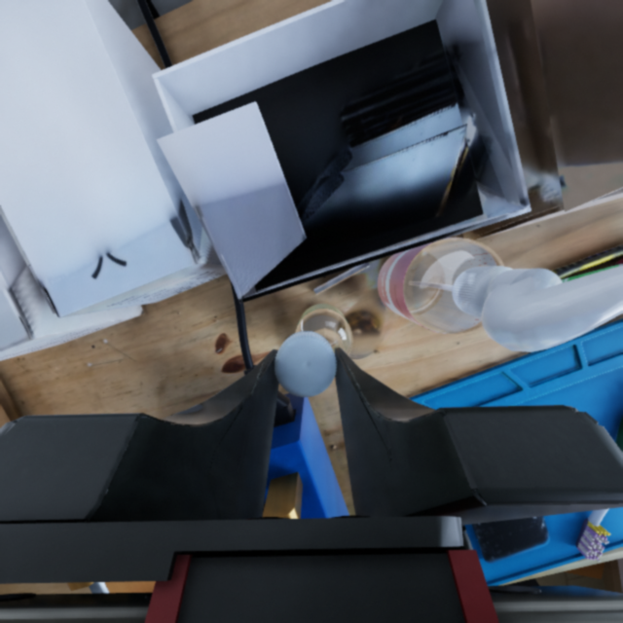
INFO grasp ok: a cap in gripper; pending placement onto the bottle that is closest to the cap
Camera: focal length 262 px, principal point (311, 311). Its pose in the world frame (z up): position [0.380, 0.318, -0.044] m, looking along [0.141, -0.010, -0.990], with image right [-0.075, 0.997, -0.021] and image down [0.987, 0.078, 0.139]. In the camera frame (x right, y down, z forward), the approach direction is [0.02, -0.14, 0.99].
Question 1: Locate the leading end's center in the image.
(306, 358)
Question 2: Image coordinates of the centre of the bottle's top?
(324, 356)
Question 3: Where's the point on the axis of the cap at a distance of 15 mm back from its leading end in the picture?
(305, 363)
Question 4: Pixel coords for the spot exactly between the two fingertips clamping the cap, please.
(305, 346)
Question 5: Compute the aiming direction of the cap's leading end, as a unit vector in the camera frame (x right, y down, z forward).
[0.00, -0.02, 1.00]
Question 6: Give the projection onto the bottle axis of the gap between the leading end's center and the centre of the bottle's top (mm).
6
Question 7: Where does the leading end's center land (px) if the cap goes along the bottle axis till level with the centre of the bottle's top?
(306, 354)
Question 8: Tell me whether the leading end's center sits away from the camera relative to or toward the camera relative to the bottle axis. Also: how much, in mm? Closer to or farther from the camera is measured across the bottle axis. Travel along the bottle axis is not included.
1 mm toward
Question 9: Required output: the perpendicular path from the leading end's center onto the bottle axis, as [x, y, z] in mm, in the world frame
[0.1, 10.9, 0.0]
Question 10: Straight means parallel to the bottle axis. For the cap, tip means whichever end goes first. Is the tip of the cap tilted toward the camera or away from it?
away
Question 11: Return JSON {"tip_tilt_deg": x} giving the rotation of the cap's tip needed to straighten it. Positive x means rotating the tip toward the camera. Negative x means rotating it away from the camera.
{"tip_tilt_deg": 7}
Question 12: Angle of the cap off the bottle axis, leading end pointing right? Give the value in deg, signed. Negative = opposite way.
-1
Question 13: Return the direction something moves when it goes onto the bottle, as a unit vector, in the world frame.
[0.00, 0.00, -1.00]
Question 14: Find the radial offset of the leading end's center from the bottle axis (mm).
11
